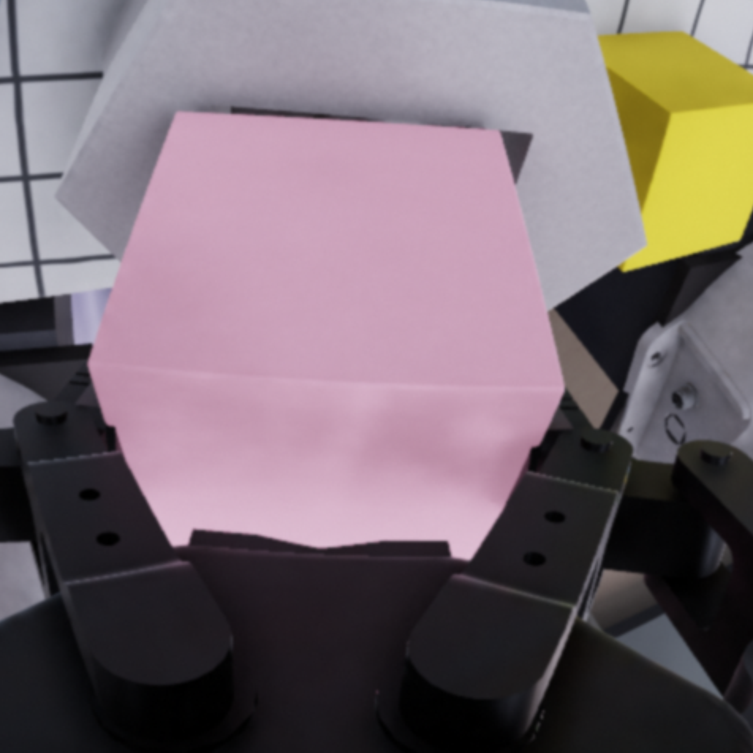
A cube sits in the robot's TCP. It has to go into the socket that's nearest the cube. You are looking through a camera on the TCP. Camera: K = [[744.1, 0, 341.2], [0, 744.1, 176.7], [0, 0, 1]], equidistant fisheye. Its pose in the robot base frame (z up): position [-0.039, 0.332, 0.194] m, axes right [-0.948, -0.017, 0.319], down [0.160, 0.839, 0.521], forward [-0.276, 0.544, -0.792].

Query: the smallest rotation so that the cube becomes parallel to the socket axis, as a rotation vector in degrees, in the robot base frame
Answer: [-9, 1, 3]
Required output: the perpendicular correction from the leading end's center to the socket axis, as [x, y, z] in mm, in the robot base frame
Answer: [-6.4, 5.1, 1.1]
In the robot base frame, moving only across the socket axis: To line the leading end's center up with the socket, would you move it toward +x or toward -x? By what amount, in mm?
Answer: -x, 6.4 mm
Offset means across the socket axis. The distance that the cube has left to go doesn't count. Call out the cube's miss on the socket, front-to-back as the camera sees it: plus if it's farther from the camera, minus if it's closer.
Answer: -5.2 mm
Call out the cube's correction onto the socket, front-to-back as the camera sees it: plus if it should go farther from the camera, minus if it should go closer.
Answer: +5.2 mm
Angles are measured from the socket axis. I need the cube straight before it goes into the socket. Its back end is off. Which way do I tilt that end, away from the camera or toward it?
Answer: Away from the camera.
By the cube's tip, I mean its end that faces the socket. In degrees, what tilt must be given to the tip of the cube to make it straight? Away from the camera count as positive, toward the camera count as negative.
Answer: -9°
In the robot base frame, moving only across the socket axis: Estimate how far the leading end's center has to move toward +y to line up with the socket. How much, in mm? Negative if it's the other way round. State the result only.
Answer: +5.1
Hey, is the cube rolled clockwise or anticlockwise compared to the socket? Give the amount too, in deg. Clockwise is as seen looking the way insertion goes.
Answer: anticlockwise, 2 degrees
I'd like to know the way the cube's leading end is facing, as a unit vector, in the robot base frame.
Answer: [-0.34, -0.06, -0.94]
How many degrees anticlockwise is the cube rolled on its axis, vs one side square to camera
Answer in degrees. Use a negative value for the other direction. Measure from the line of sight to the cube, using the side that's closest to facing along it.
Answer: -1
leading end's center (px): [330, 242]
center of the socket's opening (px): [357, 226]
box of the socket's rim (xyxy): [209, 104, 534, 314]
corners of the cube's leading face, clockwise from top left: [175, 109], [500, 128], [451, 344], [197, 330]
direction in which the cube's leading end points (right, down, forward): [0.02, -0.60, 0.80]
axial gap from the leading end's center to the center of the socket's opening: 10.0 mm
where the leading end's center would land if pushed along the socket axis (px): [332, 211]
